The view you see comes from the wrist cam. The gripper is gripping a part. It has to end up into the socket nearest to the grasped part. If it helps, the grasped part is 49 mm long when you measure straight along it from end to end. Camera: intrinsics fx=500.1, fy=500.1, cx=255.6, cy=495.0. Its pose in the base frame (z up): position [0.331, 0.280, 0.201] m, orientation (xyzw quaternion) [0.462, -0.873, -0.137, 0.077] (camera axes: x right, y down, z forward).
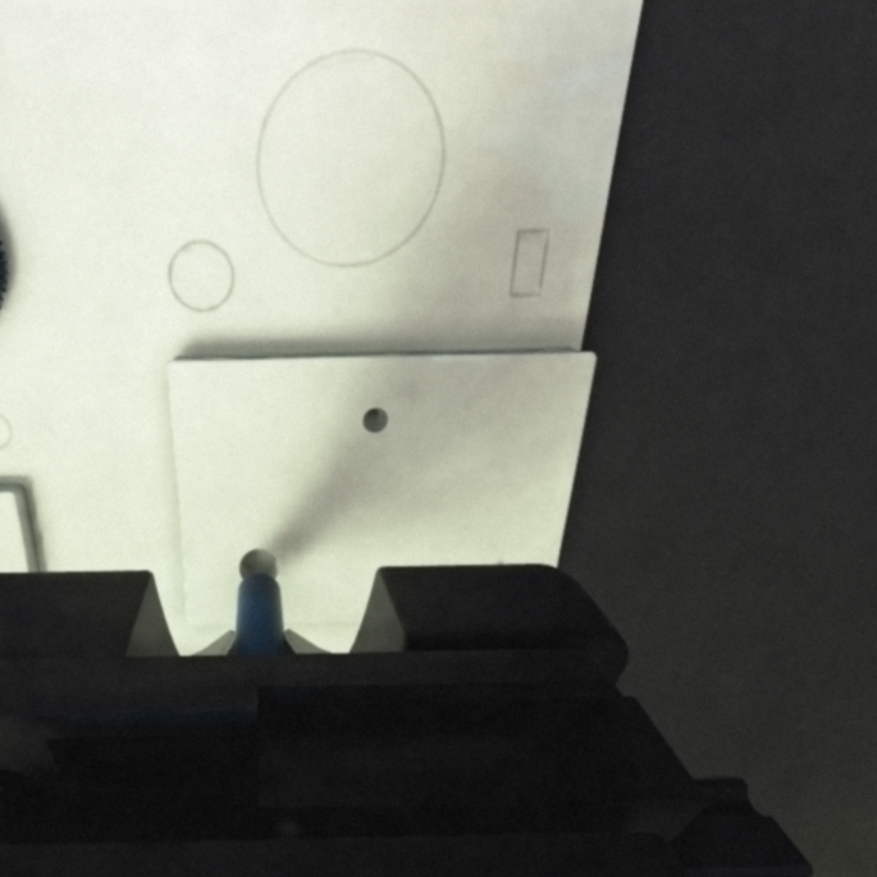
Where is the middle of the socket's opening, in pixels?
(258, 568)
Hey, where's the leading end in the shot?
(259, 591)
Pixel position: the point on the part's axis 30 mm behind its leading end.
(260, 640)
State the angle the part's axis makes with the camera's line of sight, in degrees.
31°
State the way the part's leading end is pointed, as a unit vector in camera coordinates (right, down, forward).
[0.00, -0.34, 0.94]
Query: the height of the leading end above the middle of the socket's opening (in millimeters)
15.2 mm
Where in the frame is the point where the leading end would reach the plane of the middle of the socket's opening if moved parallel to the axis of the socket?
(258, 572)
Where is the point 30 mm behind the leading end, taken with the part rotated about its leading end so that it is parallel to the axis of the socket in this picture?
(260, 638)
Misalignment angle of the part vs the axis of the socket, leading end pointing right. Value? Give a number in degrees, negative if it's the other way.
0
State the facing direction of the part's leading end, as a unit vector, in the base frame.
[0.02, -0.02, -1.00]
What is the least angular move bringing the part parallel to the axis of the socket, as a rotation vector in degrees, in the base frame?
[1, 1, 0]
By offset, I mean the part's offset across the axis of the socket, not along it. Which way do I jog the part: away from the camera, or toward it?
toward
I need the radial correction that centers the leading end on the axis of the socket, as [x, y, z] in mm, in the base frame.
[1.6, -0.9, 0.0]
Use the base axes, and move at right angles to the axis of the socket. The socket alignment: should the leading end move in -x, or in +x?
+x
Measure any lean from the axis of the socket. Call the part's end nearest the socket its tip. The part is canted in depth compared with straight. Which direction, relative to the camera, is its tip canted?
Toward the camera
